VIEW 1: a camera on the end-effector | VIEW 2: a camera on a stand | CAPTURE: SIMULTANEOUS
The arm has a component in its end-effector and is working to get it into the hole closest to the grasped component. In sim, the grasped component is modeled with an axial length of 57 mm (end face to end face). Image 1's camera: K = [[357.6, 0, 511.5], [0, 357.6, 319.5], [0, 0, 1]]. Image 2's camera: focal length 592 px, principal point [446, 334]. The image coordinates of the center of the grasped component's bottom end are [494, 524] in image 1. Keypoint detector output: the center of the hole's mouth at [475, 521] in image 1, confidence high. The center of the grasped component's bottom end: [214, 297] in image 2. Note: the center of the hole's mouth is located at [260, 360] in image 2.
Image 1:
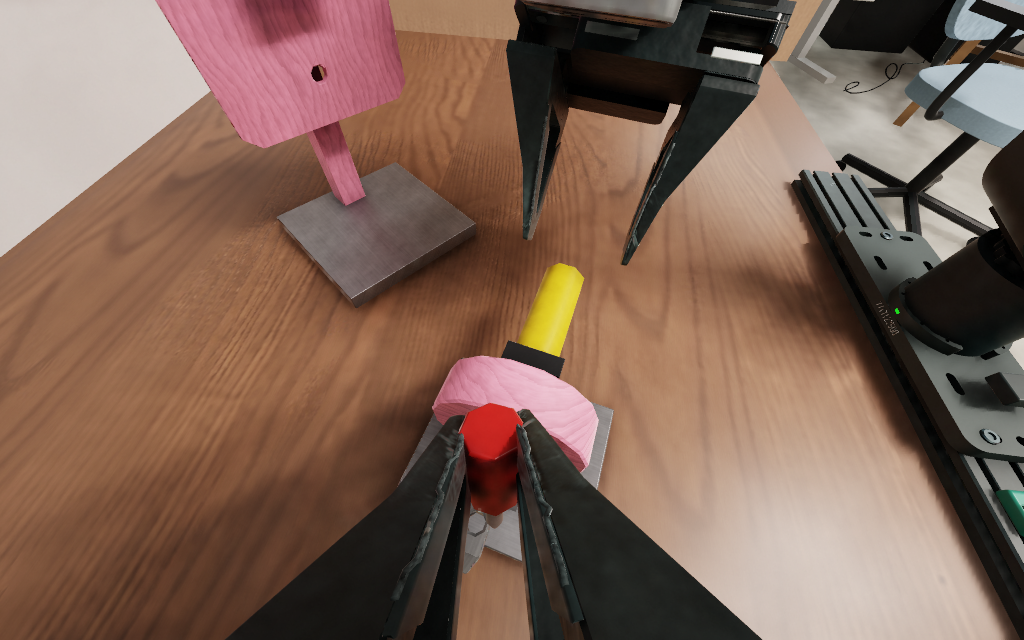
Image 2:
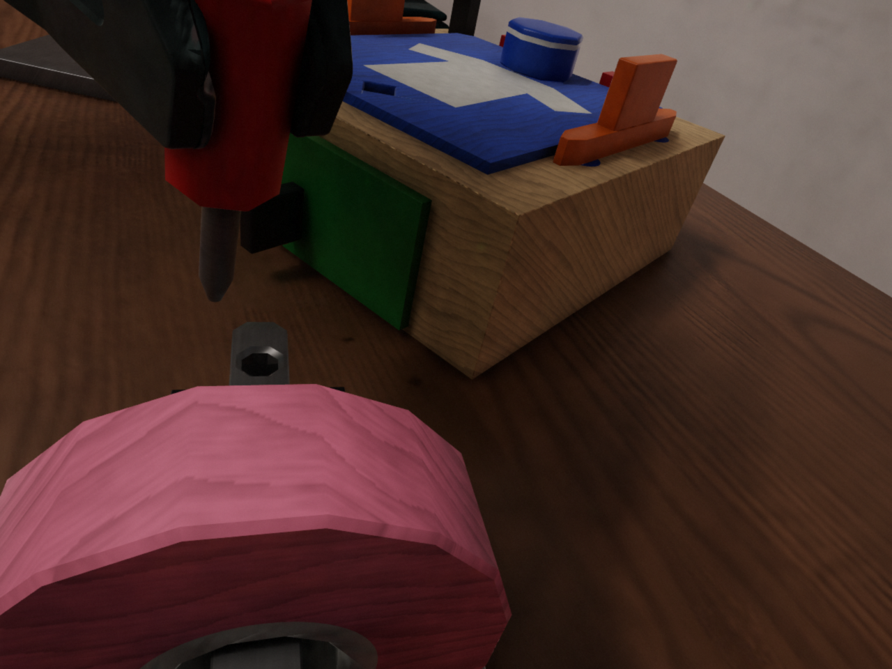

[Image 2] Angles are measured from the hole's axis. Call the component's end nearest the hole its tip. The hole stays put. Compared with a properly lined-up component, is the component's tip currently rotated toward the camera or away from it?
The tip is rotated 15° away from the camera.
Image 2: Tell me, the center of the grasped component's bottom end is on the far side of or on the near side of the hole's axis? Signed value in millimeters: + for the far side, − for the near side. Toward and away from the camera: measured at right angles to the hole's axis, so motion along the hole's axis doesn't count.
-0.2
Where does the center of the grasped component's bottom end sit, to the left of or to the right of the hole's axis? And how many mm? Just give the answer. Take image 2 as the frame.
Left, 7.7 mm
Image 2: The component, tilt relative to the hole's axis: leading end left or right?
Left
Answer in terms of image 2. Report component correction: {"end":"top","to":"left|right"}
{"end":"top","to":"left"}
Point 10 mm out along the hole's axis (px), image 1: [473, 519]
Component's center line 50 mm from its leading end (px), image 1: [492, 444]
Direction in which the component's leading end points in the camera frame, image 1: [-0.02, 0.76, 0.65]
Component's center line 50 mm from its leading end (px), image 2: [235, 21]
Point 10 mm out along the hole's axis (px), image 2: [260, 320]
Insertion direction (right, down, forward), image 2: [-0.19, 0.78, 0.59]
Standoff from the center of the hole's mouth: 15.4 mm
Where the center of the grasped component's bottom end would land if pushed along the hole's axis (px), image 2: [218, 363]
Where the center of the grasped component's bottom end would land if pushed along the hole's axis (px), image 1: [495, 528]
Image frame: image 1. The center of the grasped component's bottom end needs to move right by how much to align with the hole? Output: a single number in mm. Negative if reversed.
-7.4
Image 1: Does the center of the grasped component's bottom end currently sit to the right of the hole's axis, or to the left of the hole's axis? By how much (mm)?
Right, 7.4 mm
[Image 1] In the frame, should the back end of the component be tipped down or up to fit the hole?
down
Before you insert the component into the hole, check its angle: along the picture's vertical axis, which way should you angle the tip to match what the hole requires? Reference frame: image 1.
Up
